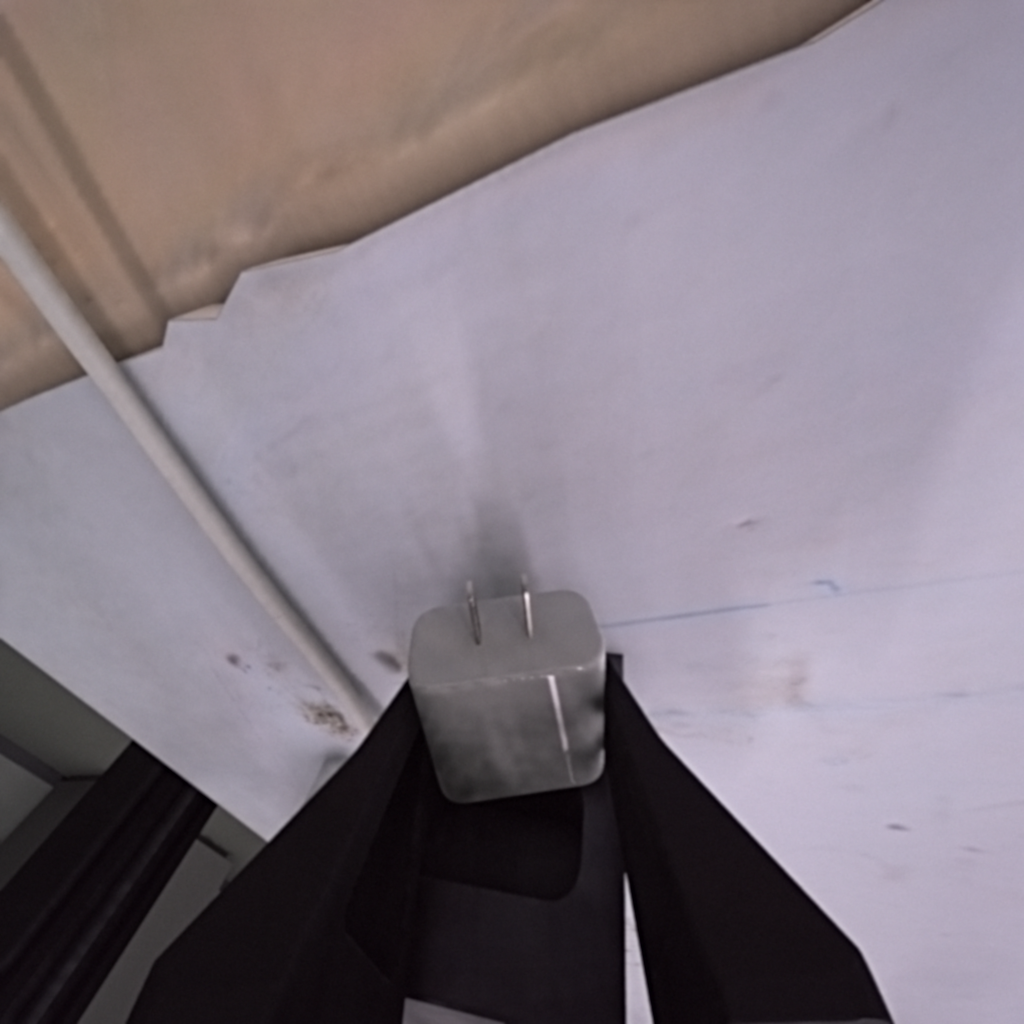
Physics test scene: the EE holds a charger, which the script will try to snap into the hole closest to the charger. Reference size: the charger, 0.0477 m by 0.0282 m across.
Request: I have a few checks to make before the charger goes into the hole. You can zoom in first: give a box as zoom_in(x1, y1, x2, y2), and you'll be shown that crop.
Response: zoom_in(290, 434, 880, 1024)
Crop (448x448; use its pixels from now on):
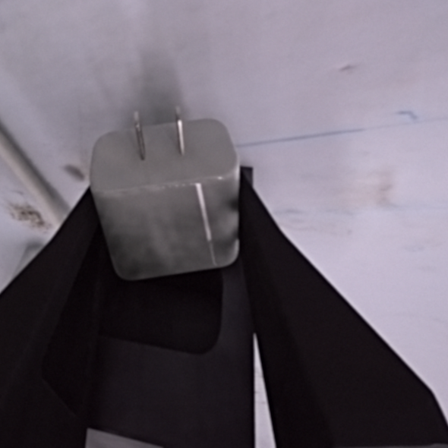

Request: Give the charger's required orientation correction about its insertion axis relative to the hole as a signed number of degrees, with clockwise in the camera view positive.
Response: 17°

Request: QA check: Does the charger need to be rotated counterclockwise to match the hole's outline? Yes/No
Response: No

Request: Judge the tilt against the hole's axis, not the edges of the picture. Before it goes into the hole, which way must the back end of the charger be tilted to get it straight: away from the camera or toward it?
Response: The back end must be tilted 4° toward the camera.

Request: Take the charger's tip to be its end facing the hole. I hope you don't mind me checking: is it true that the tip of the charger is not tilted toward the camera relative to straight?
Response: No

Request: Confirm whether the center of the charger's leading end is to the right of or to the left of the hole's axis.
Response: Right

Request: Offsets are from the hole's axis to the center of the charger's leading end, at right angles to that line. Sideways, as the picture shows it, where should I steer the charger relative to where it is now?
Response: Further left

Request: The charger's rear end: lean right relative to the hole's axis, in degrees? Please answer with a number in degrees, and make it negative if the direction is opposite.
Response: 0

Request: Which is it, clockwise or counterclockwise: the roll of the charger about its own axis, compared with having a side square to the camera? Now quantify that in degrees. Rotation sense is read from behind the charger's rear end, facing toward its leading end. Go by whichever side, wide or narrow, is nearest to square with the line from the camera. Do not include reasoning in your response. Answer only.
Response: 1 degree clockwise

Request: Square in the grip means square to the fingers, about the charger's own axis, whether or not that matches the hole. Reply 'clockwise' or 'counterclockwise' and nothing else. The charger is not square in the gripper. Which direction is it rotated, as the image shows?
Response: counterclockwise

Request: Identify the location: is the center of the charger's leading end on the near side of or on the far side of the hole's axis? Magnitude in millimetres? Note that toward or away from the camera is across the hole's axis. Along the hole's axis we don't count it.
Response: 14.9 mm to the far side

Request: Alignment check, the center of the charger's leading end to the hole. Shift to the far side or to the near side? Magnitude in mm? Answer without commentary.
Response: 14.9 mm to the near side

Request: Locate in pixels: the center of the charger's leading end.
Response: (174, 240)

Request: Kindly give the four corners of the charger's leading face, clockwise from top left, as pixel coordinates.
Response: (116, 219), (224, 203), (242, 265), (114, 285)

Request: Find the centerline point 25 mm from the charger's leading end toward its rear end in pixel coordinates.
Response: (168, 198)

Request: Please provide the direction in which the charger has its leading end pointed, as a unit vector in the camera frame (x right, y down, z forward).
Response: [0.09, 0.86, 0.50]

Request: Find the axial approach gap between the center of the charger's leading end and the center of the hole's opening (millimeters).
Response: 2.9

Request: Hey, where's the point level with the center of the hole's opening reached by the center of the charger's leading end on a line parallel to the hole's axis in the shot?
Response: (175, 244)

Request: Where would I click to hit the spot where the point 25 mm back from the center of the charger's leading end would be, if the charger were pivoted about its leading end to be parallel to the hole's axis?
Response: (169, 202)

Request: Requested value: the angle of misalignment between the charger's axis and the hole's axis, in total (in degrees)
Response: 4
